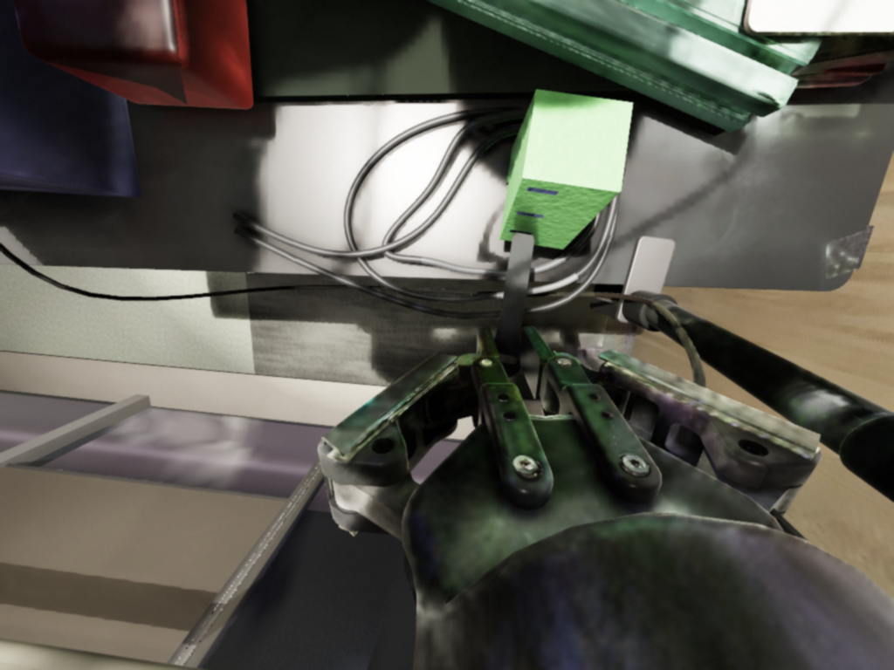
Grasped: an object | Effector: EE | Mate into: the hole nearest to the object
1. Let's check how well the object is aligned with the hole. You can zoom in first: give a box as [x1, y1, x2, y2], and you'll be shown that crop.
[440, 180, 580, 320]
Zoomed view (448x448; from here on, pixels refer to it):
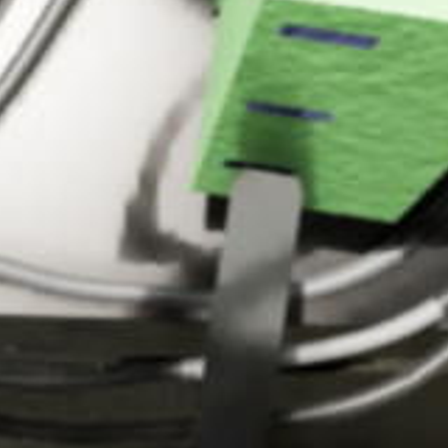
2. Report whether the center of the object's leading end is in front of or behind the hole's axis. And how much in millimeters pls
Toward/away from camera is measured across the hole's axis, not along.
3.9 mm in front
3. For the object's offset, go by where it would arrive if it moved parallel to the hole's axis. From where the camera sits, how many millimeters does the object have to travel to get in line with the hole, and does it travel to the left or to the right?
1.5 mm, to the right
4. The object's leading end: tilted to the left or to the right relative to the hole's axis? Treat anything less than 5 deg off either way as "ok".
ok
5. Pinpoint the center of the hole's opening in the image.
(289, 111)
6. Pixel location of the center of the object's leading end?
(270, 173)
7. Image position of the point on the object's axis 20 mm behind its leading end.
(253, 279)
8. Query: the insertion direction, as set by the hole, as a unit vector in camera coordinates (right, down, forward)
[0.17, -0.98, 0.07]
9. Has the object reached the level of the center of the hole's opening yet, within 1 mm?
no
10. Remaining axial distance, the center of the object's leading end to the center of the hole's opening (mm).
13.5 mm
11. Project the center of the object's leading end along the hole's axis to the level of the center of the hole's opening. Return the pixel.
(282, 100)
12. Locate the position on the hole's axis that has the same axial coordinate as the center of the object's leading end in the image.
(277, 182)
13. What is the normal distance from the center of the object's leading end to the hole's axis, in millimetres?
4.2
